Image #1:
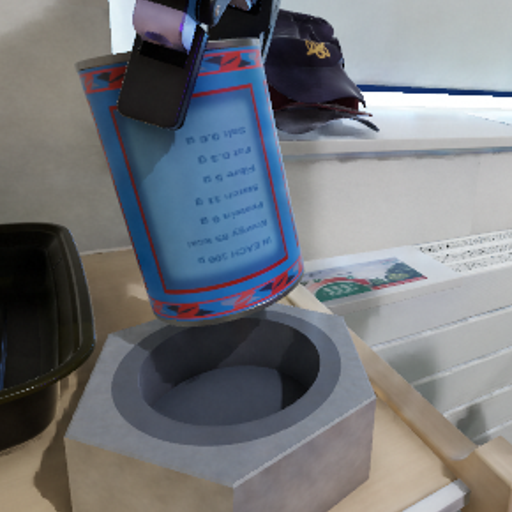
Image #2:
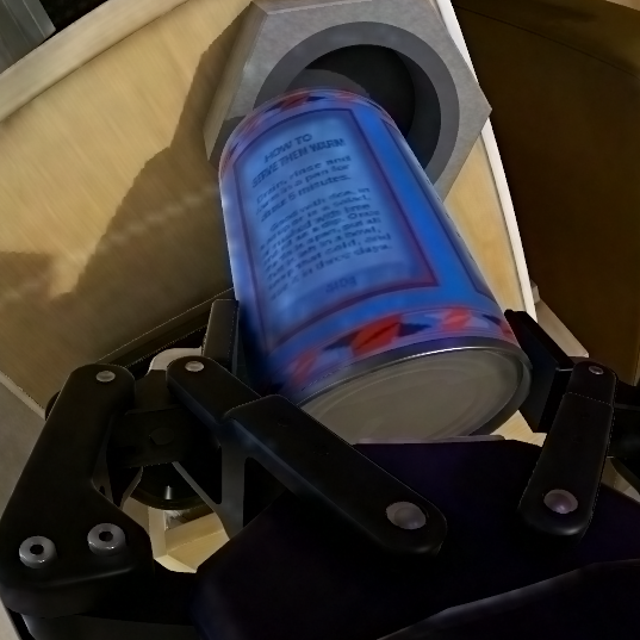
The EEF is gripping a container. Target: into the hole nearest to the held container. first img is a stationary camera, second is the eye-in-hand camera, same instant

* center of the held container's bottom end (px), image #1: (231, 285)
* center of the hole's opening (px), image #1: (233, 362)
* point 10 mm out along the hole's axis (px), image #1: (233, 343)
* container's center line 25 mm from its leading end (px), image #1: (219, 239)
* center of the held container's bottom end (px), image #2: (312, 168)
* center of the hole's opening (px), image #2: (360, 132)
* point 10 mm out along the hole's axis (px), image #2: (367, 140)
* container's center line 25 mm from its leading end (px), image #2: (326, 209)
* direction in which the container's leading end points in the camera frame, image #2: [-0.17, -0.69, 0.70]
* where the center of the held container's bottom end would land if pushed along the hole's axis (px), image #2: (298, 145)
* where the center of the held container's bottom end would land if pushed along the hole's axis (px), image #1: (231, 329)

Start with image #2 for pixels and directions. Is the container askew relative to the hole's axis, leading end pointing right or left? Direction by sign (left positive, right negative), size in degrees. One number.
-1

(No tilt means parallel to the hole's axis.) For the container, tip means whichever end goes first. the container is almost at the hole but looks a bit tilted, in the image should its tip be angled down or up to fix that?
its tip should be angled down.

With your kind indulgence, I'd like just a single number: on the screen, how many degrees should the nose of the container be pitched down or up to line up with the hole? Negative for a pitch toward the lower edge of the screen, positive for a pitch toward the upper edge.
-13°

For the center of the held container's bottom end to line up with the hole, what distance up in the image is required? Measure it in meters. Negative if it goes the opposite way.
+0.005
